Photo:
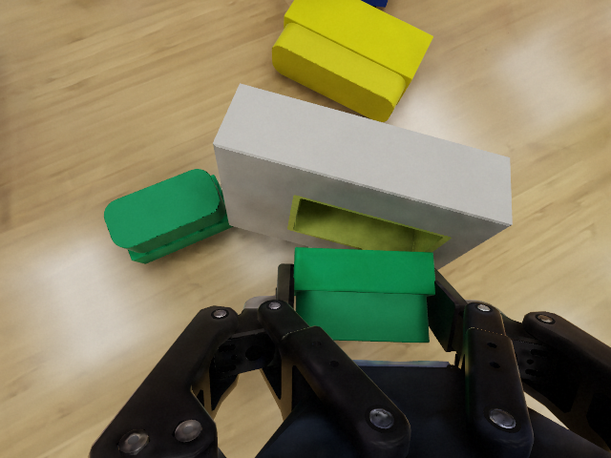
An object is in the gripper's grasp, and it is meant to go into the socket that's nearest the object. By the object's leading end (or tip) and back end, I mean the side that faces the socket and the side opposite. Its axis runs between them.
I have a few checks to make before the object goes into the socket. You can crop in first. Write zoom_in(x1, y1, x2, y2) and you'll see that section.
zoom_in(230, 178, 510, 458)
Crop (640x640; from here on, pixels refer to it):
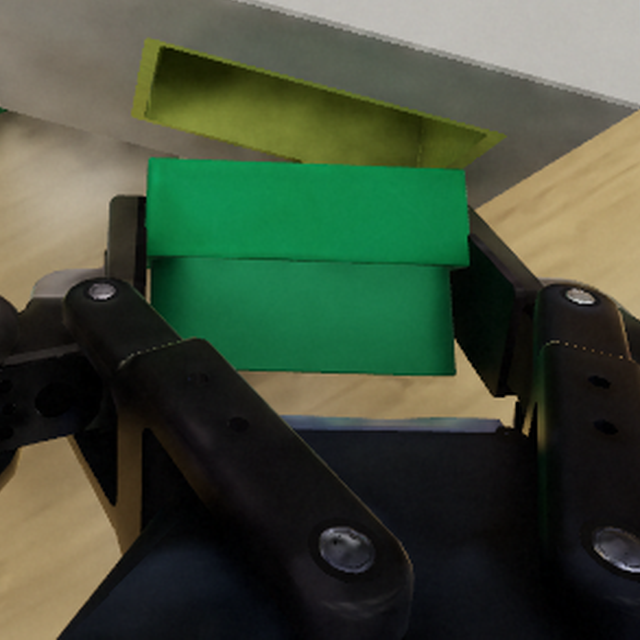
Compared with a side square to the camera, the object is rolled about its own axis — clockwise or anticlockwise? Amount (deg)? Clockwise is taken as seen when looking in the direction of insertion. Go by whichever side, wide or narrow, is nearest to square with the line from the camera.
10.9 degrees clockwise
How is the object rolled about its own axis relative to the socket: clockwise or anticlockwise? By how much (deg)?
3.8 degrees anticlockwise
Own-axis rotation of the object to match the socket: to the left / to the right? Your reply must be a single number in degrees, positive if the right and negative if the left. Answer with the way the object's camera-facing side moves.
+3.8
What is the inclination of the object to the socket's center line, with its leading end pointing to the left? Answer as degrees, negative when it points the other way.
+10.7
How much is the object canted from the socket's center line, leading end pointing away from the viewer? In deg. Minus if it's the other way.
-10.5
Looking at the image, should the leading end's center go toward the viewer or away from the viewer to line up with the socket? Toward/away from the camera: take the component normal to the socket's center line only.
Toward
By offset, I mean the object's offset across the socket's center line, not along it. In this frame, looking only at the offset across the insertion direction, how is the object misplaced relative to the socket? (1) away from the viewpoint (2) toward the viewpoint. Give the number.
1
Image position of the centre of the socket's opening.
(300, 125)
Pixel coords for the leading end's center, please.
(293, 178)
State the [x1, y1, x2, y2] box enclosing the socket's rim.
[143, 45, 489, 190]
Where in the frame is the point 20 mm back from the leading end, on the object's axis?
(294, 273)
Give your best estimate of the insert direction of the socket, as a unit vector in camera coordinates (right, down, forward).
[0.23, -0.88, 0.42]
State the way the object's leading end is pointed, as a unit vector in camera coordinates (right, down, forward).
[0.03, -0.96, 0.28]
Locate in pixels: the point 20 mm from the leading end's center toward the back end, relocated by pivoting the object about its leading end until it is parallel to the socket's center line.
(277, 268)
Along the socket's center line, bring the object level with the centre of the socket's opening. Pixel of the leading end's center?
(301, 133)
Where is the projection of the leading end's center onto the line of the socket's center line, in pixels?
(292, 171)
